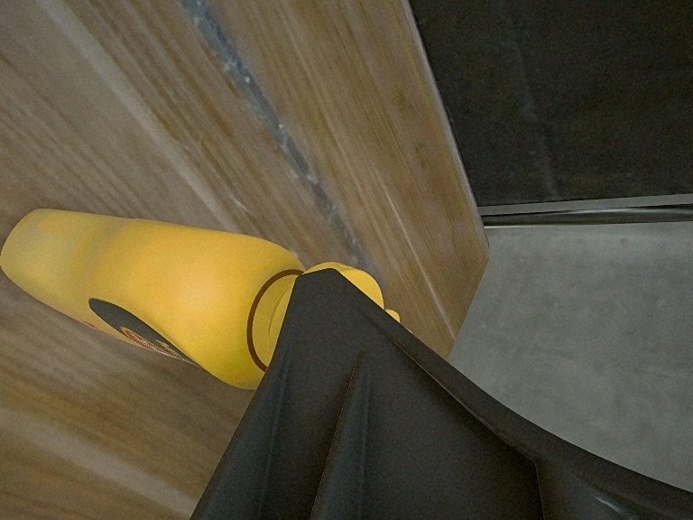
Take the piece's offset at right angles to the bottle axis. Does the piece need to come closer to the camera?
No.
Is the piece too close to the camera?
Yes.
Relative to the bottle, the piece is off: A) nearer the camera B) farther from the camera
A
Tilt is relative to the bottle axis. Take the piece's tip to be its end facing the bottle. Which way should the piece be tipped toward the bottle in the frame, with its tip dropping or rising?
dropping
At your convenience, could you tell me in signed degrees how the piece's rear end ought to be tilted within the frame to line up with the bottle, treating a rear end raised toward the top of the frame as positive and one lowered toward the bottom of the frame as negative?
+9°
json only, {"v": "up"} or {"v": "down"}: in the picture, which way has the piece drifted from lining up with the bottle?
{"v": "up"}
